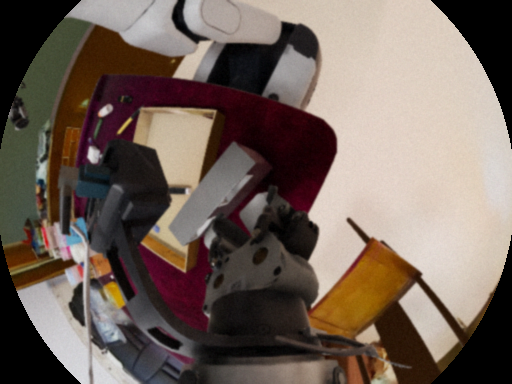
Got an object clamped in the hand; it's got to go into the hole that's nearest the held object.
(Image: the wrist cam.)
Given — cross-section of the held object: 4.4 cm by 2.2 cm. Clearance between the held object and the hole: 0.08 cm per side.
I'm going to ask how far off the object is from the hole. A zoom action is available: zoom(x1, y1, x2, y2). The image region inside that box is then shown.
zoom(190, 140, 290, 240)
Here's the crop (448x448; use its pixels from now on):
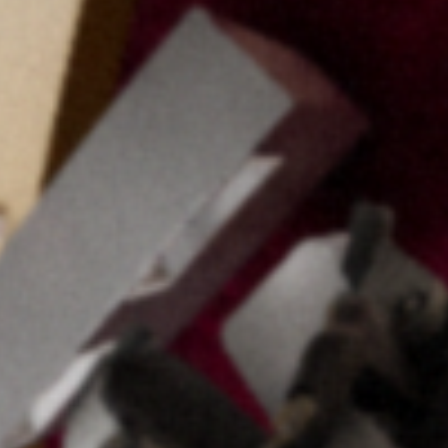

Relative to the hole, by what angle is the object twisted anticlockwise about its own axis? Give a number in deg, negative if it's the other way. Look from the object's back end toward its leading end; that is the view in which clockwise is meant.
16

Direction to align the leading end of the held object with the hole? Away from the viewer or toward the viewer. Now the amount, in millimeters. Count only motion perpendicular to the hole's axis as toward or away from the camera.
Can't tell exactly from this view: somewhere between 1.0 mm away and 23.0 mm away. A closer look or another angle would help.

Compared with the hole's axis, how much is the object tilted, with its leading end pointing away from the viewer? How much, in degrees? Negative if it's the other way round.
10

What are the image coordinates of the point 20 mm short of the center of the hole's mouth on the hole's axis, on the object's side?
(255, 279)

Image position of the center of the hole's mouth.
(205, 227)

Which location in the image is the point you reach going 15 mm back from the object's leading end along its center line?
(318, 325)

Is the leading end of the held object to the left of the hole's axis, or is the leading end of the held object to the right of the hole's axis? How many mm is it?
Right, 6.2 mm

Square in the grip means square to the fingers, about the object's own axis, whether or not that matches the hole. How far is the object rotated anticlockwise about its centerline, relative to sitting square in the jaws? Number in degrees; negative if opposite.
17

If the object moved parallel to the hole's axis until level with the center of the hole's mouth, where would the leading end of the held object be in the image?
(219, 208)

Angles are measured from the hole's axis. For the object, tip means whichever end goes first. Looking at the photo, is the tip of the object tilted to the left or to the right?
To the right.

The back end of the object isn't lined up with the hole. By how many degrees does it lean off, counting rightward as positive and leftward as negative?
-10°

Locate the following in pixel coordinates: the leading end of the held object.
(287, 278)

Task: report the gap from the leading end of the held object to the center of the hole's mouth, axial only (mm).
26.3 mm

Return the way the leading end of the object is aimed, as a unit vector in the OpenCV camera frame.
[-0.53, -0.78, 0.33]

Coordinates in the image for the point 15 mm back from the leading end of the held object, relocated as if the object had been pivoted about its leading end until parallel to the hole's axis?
(327, 319)
